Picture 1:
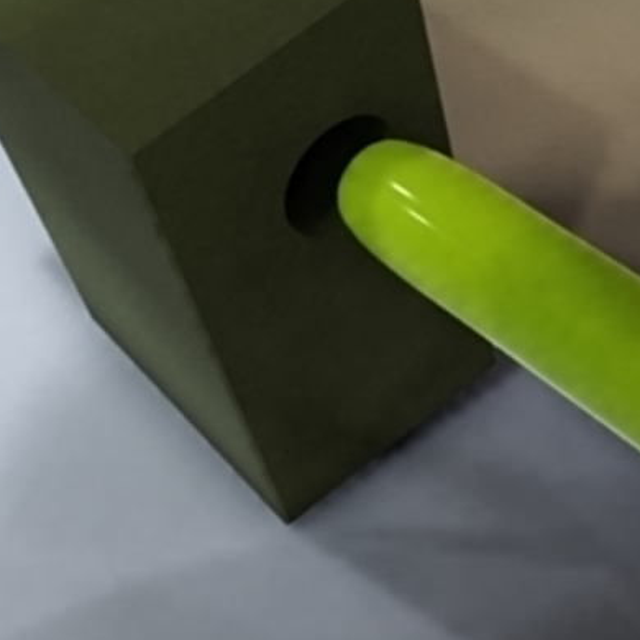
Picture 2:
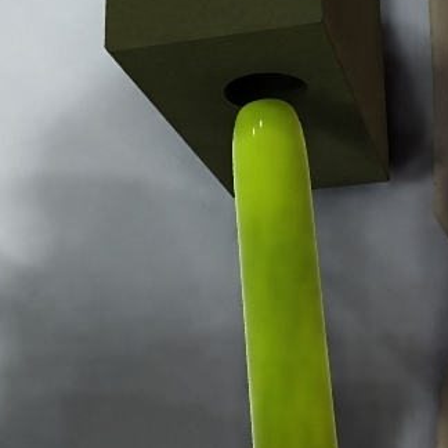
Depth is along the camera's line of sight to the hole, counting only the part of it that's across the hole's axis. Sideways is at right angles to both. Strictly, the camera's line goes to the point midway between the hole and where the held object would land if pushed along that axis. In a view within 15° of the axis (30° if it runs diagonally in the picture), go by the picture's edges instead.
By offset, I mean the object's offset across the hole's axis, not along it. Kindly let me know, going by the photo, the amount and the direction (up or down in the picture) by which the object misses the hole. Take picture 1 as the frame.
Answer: Up, 2 mm
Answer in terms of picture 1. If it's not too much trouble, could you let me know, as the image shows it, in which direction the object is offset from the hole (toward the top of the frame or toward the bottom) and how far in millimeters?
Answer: Toward the top of the frame, 2 mm
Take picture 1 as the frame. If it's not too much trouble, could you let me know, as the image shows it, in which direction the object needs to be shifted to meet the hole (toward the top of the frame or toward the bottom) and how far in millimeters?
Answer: Toward the bottom of the frame, 2 mm
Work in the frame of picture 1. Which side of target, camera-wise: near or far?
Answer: Near.
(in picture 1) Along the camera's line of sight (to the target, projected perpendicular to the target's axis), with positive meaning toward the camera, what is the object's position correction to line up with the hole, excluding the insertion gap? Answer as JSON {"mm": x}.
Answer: {"mm": -2}
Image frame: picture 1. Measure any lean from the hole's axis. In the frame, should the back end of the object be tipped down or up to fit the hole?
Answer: down
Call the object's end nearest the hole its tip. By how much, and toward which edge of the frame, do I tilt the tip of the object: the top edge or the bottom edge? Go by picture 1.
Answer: 3.4° toward the top edge
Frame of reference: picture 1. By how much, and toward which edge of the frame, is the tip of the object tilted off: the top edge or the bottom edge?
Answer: 3.4° toward the bottom edge
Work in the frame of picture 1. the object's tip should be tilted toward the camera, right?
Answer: no
